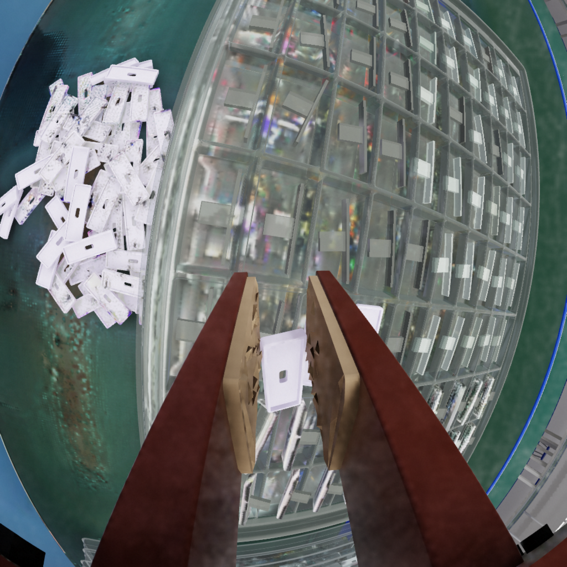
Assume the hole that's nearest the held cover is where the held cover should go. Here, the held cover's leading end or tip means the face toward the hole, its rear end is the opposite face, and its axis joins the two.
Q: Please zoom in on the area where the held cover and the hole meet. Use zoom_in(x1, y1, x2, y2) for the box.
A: zoom_in(130, 210, 390, 470)
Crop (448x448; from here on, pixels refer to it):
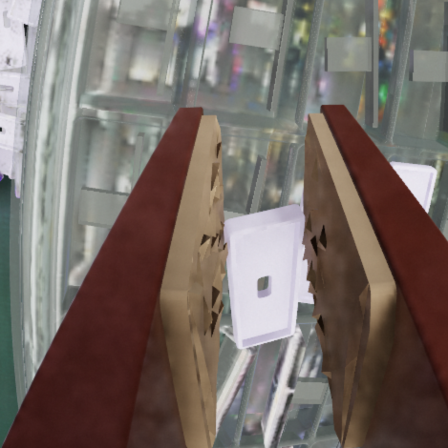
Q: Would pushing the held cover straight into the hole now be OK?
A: Not yet. Swing the held cover's rear end 25° up in the image, pivoting on its leading end. Twist it 18° clockwise, as seen from its rear end. Then push it straight in.
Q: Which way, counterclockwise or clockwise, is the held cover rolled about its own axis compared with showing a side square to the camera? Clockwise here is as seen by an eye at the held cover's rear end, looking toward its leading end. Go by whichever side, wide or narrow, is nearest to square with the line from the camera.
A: Clockwise
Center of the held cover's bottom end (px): [261, 280]
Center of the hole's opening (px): [227, 233]
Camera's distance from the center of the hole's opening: 10.1 cm
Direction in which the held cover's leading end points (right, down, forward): [-0.31, -0.56, 0.77]
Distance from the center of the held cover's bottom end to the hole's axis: 2.0 mm
